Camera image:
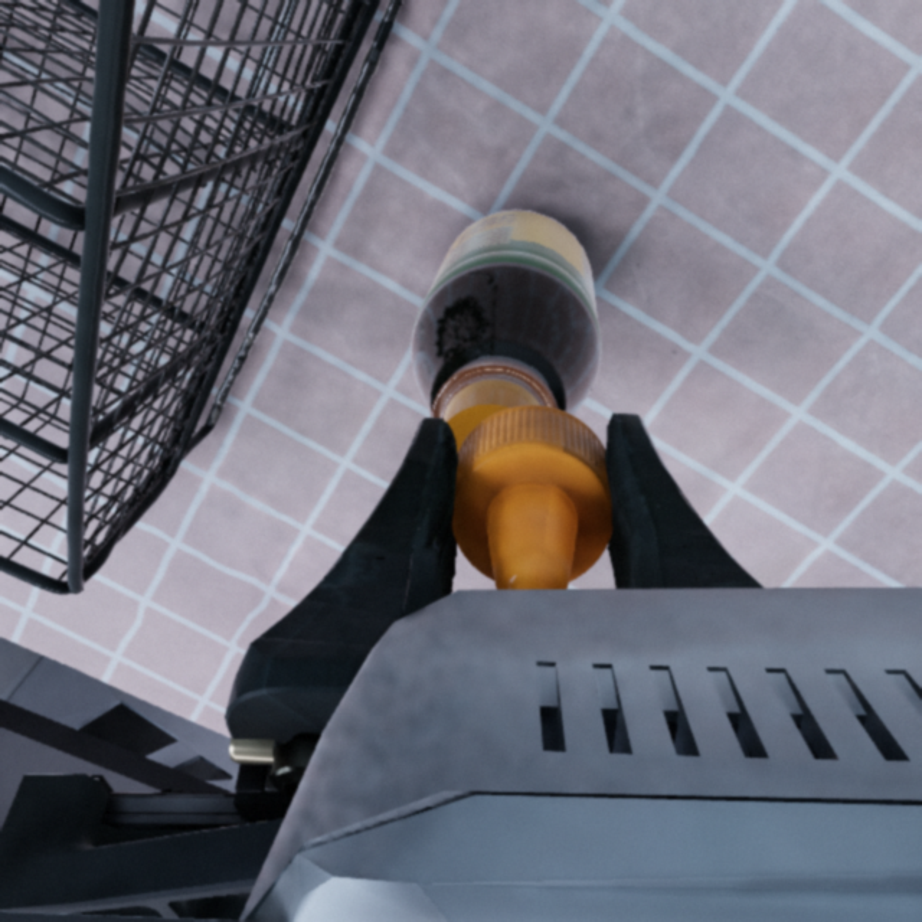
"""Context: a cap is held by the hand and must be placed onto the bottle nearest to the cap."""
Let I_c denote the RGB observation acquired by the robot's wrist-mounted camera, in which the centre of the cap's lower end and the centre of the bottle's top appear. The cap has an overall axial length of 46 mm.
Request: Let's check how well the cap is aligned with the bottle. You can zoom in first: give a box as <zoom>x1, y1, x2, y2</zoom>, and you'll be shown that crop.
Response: <zoom>390, 240, 850, 700</zoom>
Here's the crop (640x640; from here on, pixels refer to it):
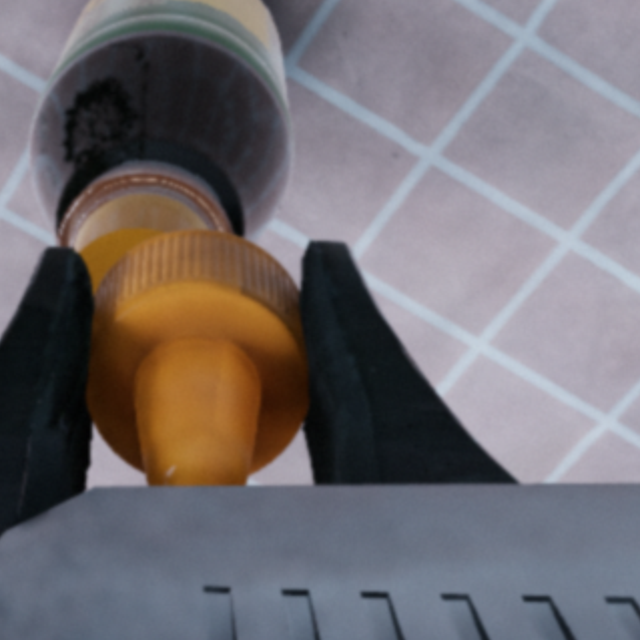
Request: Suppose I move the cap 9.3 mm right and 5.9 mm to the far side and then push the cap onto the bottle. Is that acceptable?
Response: No. That move goes the wrong way. Tilt the cap's tail end 4° to the far side, pivoting on its leading end. Move the cap 9.3 mm left and 5.9 mm to the far side. Then push it straight on.
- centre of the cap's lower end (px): (197,331)
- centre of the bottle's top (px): (139,300)
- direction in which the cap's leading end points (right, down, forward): [0.08, -0.37, 0.92]
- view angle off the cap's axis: 23°
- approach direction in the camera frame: [0.09, -0.44, 0.89]
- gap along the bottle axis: 20.3 mm
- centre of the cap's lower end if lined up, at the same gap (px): (130,360)
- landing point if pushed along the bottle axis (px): (200,273)
